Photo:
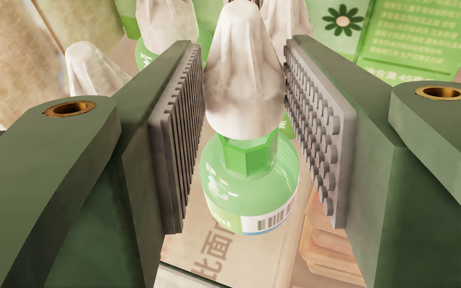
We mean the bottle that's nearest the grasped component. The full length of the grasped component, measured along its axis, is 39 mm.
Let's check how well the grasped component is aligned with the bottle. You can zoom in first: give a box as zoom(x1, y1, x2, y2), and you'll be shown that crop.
zoom(140, 0, 350, 210)
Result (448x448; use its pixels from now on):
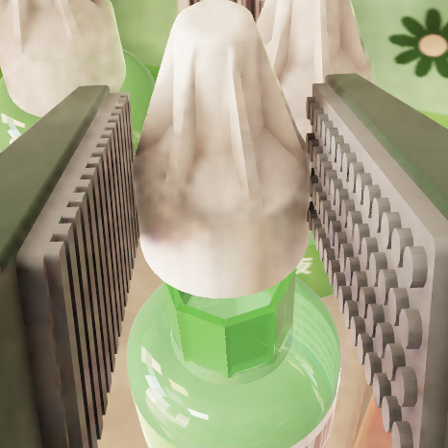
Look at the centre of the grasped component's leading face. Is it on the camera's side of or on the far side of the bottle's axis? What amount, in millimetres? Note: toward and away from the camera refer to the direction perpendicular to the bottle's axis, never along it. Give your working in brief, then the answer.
Leading end at [224, 234], bottle at [227, 269]
Gap along the axis ≈ 2.4 mm
Pushed straight on, it lands at [224, 243]
Its miss has a component of 26.7 px away from the camera
Scale that way ≈ 4.96 px/mm
Offset = 26.7 / 4.96 = 5.4 mm
=> Far side, 5.4 mm
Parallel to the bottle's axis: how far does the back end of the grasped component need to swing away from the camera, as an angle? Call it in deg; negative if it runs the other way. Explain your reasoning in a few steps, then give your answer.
If it were straight, the grasped component would be seen about 38° from end-on
It's seen about 43° from end-on
Its back end leans 43 - 38 = 5° away from the camera, so its leading end points towards the camera
=> -5
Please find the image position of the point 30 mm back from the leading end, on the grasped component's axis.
[216, 79]
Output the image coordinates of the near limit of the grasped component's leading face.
[228, 299]
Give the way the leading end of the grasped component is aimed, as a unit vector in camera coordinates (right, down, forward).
[0.06, 0.61, 0.79]
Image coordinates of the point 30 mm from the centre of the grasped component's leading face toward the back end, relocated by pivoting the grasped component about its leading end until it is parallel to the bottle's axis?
[215, 91]
